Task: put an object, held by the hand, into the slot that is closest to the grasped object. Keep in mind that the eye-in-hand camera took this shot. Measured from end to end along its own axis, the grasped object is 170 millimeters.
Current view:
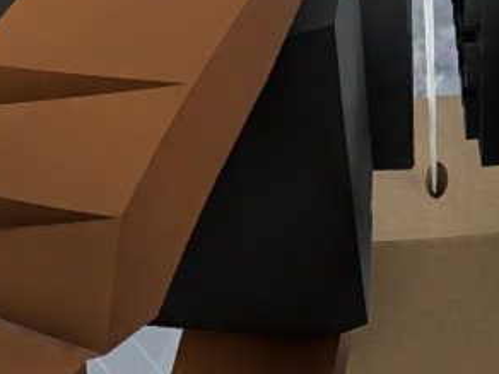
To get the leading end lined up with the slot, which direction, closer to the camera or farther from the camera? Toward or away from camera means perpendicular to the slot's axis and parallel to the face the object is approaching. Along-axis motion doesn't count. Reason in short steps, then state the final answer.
Leading end at (434, 188), slot at (436, 179)
Gap along the axis ≈ 0.5 mm
Pushed straight in, it lands at (434, 191)
Its miss has a component of 11.4 px closer to the camera
Scale that way ≈ 3.95 px/mm
Offset = 11.4 / 3.95 = 2.9 mm
Final answer: Farther

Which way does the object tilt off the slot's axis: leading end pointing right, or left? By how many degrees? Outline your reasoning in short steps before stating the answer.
Leading end at (434, 188)
20 mm back along its center line: (430, 66)
If it were straight, that would be at (427, 74)
The difference has a component of 3.7 px right
At about 7.23 px/mm, that's 3.7 / 7.23 = 0.5 mm
Its rear end leans asin(0.5 / 20) = 1° that way, so its leading end points left
Final answer: Left, 1 degree

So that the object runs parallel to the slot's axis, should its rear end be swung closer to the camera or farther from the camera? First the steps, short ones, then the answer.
If it were straight, the object would be seen about 52° from end-on
It's seen about 60° from end-on
Its rear end leans 60 - 52 = 8° farther from the camera, so its leading end points closer to the camera
Final answer: Closer
